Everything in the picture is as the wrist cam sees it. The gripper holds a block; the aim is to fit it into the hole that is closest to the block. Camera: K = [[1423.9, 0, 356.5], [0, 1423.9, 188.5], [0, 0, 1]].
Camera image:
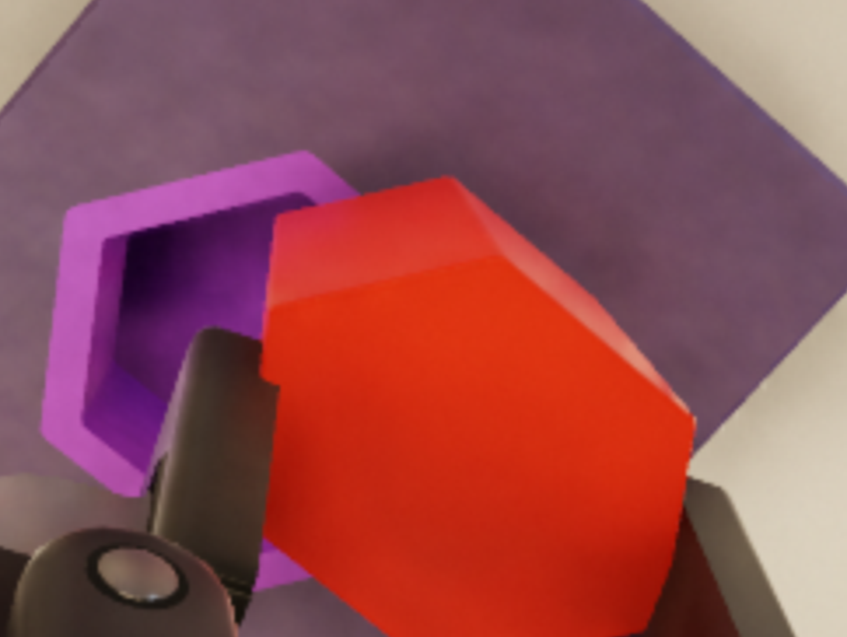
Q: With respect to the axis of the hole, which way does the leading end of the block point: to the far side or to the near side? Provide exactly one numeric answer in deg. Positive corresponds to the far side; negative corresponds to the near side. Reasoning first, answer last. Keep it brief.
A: Leading end at (427, 338)
30 mm back along its center line: (457, 432)
If it were straight, that would be at (450, 434)
The difference has a component of 1.5 px to the near side
At about 11.04 px/mm, that's 1.5 / 11.04 = 0.1 mm
Its rear end leans asin(0.1 / 30) = 0° that way
So: 0
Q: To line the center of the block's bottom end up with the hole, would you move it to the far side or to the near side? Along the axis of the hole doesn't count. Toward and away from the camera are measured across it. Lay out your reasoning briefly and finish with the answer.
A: Leading end at (427, 338), hole at (274, 377)
Gap along the axis ≈ 2.4 mm
Pushed straight in, it lands at (425, 332)
Its miss has a component of 36.9 px to the near side
Scale that way ≈ 8.85 px/mm
Offset = 36.9 / 8.85 = 4.2 mm
So: Far side
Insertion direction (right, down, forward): [-0.02, -0.17, 0.98]
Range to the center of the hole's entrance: 15.7 cm
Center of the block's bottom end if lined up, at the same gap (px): (273, 384)
